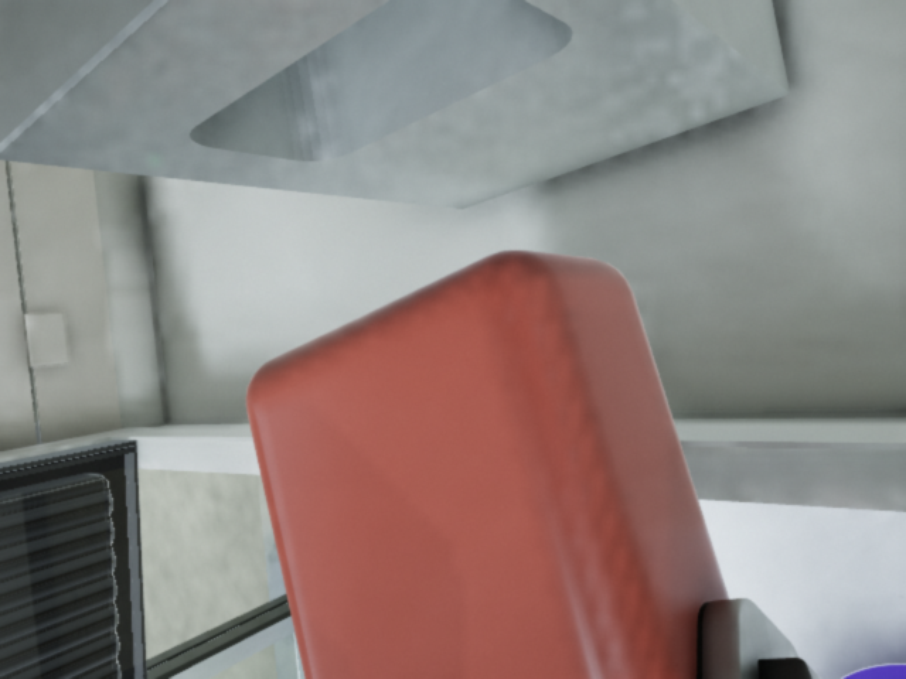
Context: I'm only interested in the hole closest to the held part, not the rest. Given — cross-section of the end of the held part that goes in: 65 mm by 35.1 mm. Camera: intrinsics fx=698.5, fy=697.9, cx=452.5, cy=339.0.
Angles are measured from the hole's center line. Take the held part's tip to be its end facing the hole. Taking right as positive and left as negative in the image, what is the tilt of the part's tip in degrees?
-5°
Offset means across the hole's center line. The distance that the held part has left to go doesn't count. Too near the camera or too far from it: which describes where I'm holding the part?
Too near the camera.
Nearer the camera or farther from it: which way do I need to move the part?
Farther from it.
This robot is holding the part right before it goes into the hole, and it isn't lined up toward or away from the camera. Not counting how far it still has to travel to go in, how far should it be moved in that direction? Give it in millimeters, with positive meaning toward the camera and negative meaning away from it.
-1.9 mm
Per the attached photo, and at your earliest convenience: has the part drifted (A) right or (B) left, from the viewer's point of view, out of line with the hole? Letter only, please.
A
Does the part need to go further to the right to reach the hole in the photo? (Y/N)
N
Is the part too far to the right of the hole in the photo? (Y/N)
Y
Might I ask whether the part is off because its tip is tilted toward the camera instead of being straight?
No
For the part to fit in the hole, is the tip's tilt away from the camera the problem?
Yes
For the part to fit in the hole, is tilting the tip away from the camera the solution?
No
